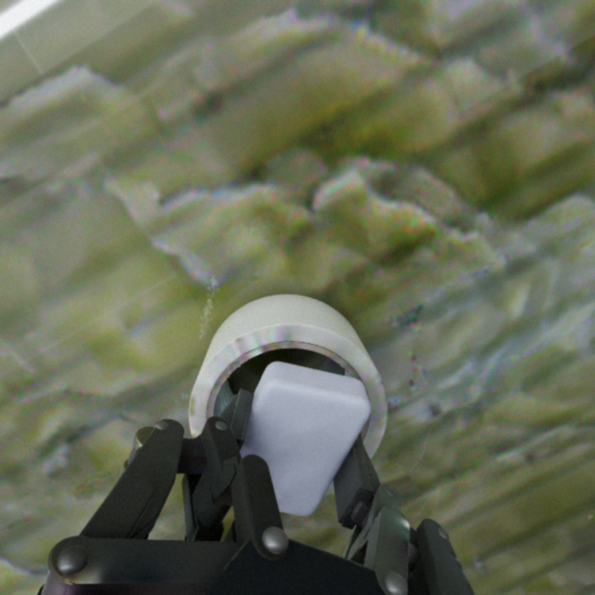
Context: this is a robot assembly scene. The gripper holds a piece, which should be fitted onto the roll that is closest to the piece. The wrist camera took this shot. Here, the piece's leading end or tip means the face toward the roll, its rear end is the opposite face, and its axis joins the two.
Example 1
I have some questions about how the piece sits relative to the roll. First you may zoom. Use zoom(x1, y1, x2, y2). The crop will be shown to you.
zoom(90, 250, 430, 590)
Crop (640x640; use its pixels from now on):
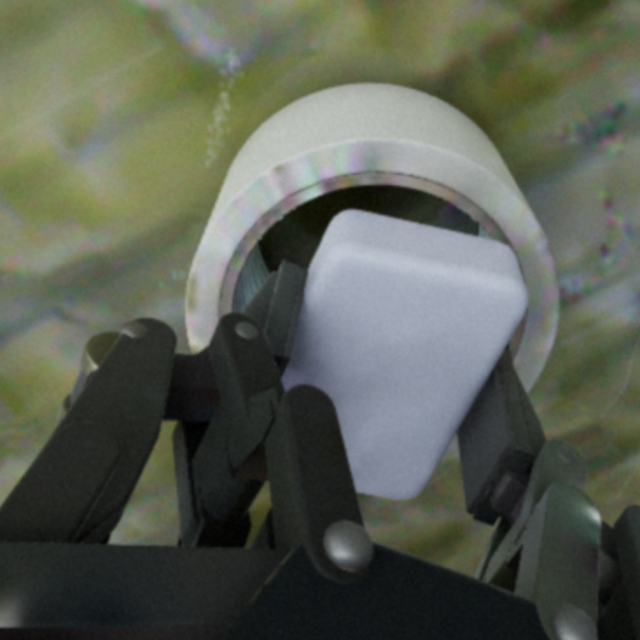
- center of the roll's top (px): (375, 316)
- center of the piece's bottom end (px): (379, 328)
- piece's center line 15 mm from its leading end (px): (378, 363)
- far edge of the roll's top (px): (387, 473)
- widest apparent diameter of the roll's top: 376 px
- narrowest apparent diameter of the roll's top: 330 px
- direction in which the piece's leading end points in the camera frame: [0.00, -0.27, 0.96]
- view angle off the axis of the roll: 32°
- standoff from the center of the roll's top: 4.8 mm
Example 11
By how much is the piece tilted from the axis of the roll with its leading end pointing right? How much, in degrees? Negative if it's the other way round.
3
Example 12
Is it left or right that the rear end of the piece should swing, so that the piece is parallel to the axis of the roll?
right
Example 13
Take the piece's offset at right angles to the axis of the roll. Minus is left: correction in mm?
-0.7 mm
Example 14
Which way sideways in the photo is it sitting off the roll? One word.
right
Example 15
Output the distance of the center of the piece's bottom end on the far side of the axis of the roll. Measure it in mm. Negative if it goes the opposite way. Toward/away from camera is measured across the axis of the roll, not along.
0.5
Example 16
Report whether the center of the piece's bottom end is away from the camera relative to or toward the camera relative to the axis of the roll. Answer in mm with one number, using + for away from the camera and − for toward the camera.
0.5
